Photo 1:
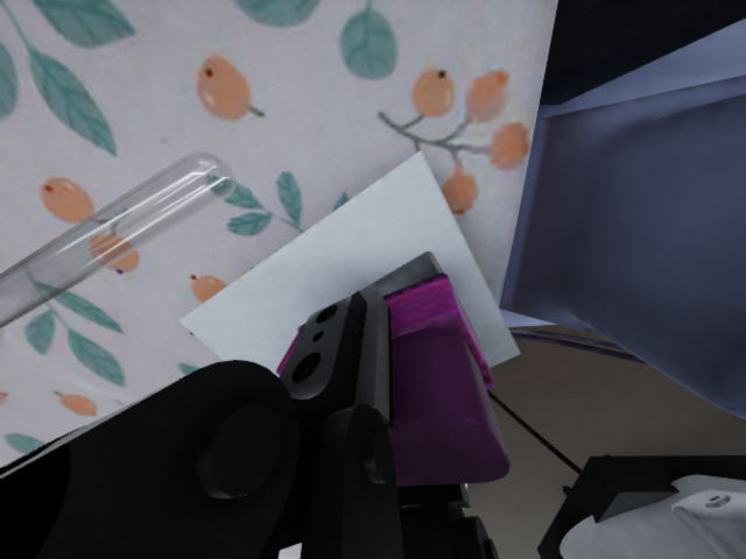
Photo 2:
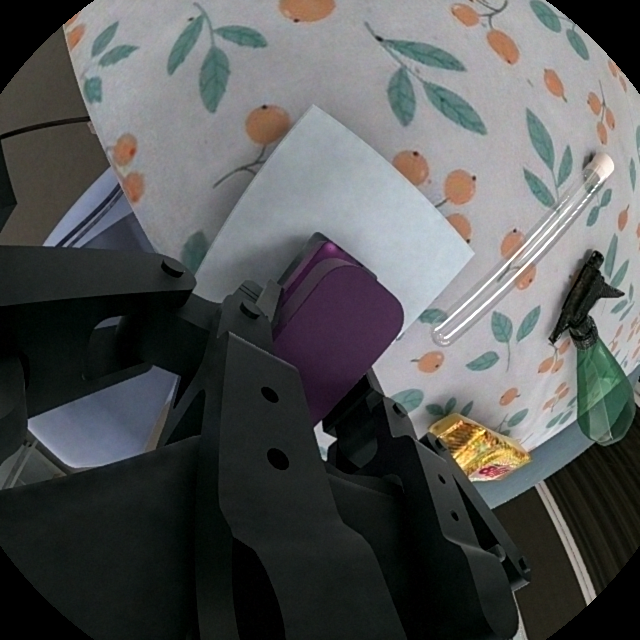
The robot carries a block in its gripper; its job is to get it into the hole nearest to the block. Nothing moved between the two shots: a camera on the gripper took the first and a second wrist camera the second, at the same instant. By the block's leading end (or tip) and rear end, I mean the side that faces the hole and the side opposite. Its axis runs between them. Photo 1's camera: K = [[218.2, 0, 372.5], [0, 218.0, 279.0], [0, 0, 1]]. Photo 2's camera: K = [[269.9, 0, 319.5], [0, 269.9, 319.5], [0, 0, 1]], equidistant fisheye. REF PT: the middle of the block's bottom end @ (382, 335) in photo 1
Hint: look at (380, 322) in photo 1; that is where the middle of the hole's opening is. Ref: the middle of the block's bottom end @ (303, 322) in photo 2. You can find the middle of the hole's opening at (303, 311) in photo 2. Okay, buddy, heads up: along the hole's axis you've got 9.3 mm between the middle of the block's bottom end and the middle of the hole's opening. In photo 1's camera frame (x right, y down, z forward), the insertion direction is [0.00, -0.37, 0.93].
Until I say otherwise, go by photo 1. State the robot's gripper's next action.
Tilt the block's rear end 8° right and 9° towards the camera, pivoting on its leading end. Roll it 2° counterclockwise, as seen from its rear end. Then push it straight in.
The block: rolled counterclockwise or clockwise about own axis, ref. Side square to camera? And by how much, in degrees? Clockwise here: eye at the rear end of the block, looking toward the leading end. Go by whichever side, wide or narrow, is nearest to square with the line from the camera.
35° counterclockwise
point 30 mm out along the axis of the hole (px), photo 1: (383, 377)
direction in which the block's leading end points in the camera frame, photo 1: [0.13, -0.52, 0.85]
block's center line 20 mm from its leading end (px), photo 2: (307, 340)
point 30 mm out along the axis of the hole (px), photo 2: (304, 350)
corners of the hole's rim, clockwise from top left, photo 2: (316, 229), (379, 277), (293, 374), (235, 342)
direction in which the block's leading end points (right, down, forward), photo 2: [-0.13, -0.31, 0.94]
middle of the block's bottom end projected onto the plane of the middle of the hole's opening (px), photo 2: (302, 312)
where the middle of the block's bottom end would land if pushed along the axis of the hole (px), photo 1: (381, 321)
